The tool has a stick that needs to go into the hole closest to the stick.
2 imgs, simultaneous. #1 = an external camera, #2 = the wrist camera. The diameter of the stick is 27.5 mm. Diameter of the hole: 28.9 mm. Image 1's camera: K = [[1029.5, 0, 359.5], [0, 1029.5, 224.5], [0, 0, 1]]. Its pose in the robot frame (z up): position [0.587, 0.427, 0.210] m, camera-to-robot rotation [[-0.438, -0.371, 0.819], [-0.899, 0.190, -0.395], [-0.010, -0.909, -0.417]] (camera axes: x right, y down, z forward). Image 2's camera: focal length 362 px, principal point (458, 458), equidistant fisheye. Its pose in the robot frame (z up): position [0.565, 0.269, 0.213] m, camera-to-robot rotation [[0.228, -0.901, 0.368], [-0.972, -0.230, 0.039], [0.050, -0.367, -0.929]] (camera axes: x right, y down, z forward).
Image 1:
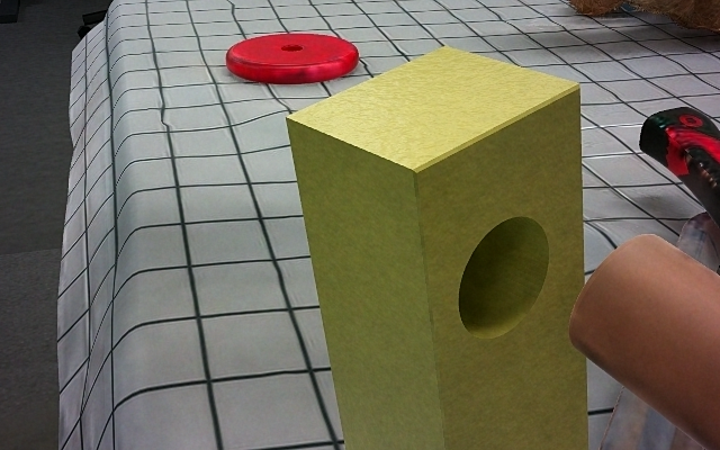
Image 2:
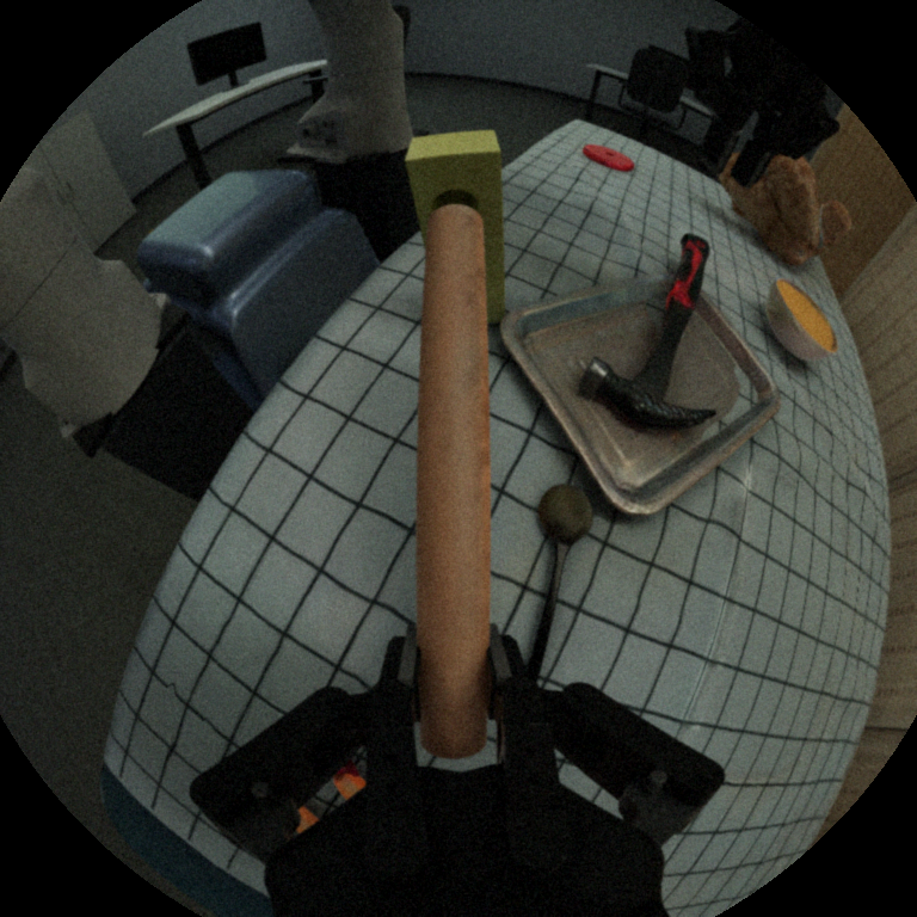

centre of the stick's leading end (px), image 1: (613, 290)
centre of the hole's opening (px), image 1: (505, 278)
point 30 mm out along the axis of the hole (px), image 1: (614, 331)
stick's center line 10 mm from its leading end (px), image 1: (653, 318)
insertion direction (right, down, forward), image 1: [-0.63, -0.32, 0.71]
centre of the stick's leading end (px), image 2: (455, 222)
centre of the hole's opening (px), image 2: (455, 210)
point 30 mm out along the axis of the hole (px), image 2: (455, 237)
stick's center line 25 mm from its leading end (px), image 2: (454, 258)
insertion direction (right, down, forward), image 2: [0.00, -0.93, 0.37]
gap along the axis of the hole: 28.9 mm
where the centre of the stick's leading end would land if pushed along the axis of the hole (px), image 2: (455, 197)
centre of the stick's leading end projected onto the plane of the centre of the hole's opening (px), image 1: (506, 242)
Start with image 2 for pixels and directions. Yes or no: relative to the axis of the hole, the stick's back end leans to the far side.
yes
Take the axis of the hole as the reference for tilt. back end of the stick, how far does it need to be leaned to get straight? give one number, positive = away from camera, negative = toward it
-13°
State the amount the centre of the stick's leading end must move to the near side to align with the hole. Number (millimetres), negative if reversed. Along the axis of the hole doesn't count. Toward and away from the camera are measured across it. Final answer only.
-9.0
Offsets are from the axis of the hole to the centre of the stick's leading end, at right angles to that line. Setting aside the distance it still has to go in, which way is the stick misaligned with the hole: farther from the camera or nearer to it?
Nearer
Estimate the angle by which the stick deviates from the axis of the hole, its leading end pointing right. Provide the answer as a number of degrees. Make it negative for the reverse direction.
0
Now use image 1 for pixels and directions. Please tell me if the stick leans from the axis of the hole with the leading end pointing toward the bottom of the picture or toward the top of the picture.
up
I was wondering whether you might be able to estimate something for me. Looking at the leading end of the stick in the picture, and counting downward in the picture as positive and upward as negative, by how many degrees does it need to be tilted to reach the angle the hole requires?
+10°
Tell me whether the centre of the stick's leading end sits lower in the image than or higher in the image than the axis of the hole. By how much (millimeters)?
higher, 7.3 mm
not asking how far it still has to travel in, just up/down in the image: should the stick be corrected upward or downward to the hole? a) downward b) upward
a
